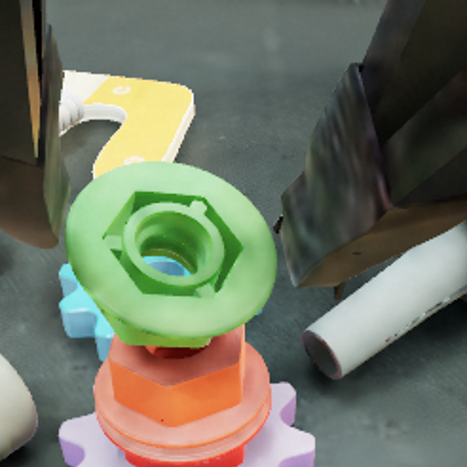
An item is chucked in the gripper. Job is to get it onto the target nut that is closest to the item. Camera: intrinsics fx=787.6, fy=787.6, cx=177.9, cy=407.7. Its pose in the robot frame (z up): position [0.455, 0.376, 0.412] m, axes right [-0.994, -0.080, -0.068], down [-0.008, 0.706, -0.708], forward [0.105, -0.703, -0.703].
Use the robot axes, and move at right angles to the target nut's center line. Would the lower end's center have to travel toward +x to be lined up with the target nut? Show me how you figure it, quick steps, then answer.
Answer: Move to the right ≈ 2.4 mm, along [-0.99, -0.15, 0.00]
Move away from the viewer ≈ 1.9 mm, along [0.15, -0.99, 0.00]
x: 2.4 × -0.99 + 1.9 × 0.15 = -2.1 mm
Answer: no

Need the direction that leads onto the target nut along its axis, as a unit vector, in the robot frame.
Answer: [0.00, 0.00, -1.00]

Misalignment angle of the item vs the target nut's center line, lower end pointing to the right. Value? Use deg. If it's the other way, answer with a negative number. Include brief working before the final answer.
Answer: Lower end at (159, 287)
10 mm back along its center line: (171, 251)
If it were straight, that would be at (154, 237)
The difference has a component of 15.6 px to the right
At about 6.13 px/mm, that's 15.6 / 6.13 = 2.5 mm
Its top leans asin(2.5 / 10) = 14° that way, so its lower end points to the left
Answer: -14

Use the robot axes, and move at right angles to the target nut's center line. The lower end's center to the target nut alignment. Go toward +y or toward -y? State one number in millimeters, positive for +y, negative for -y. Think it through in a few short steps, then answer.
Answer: Move to the right ≈ 2.4 mm, along [-0.99, -0.15, 0.00]
Move away from the viewer ≈ 1.9 mm, along [0.15, -0.99, 0.00]
y: 2.4 × -0.15 + 1.9 × -0.99 = -2.2 mm
Answer: -2.2

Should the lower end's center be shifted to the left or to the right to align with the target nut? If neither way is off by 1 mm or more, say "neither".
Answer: right

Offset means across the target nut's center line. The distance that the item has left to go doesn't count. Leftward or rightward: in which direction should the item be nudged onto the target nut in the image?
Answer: Rightward

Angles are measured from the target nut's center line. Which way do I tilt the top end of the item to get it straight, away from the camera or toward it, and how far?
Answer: Away from the camera, 20 degrees

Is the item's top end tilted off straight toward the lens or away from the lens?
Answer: Toward the lens, 20 degrees.

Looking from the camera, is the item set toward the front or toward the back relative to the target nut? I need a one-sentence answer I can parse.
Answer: It is set toward the front.
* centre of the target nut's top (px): (177, 335)
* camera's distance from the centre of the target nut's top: 14.7 cm
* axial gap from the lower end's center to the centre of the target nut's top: 12.6 mm
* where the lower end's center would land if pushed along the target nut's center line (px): (165, 342)
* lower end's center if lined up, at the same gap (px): (172, 279)
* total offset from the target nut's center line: 3.0 mm
